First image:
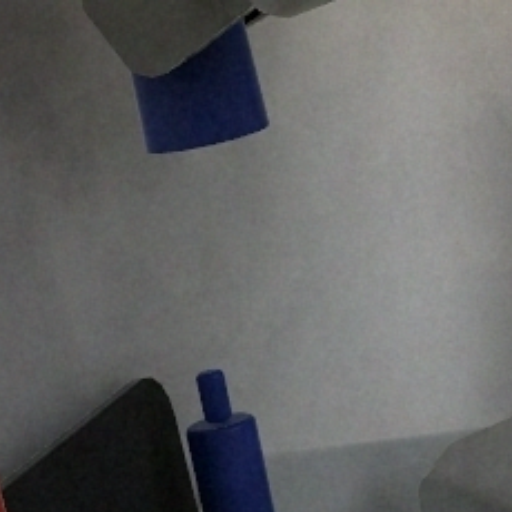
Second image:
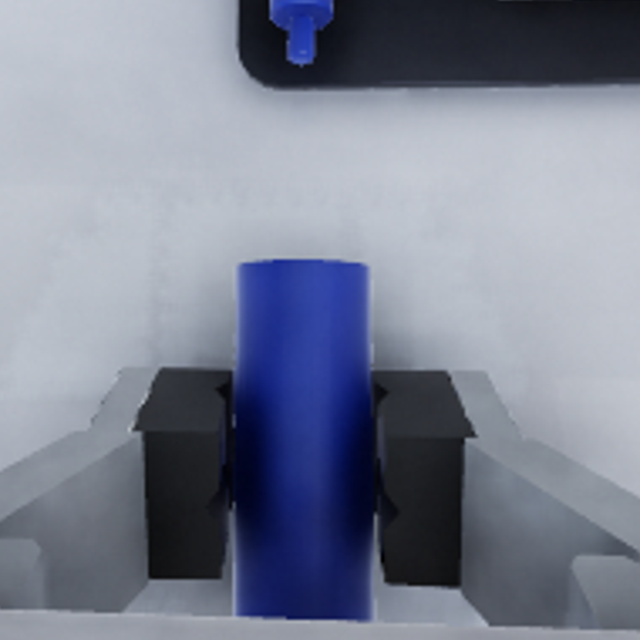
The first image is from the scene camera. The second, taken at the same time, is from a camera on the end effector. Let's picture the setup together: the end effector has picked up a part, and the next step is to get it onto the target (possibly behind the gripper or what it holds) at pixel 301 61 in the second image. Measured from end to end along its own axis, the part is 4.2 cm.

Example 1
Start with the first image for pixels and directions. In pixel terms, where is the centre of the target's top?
[208, 371]
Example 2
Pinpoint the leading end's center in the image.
[207, 137]
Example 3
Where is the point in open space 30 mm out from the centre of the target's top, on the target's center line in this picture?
[163, 182]
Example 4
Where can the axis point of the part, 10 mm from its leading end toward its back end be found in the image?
[193, 72]
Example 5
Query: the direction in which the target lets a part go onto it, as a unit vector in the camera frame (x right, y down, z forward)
[0.21, 0.95, 0.23]
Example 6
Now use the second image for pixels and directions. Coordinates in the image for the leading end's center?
[302, 267]
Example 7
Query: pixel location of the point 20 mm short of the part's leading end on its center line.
[303, 422]
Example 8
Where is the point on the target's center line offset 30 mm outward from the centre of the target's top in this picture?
[302, 237]
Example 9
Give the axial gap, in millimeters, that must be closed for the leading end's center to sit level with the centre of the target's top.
35.5 mm
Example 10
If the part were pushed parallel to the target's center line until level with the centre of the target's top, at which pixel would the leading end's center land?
[300, 38]
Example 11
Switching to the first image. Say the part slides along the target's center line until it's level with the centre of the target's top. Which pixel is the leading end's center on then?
[260, 363]
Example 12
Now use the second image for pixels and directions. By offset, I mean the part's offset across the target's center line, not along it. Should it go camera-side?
No.
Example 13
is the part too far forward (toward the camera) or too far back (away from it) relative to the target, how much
too far forward, 8.6 mm
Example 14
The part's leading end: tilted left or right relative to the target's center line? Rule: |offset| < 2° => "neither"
neither
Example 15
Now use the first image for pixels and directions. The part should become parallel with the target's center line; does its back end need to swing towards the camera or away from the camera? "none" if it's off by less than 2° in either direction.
none
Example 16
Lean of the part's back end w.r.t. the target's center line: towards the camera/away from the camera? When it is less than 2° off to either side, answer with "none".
none
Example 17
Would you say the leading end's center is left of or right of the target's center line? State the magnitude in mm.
8.0 mm right
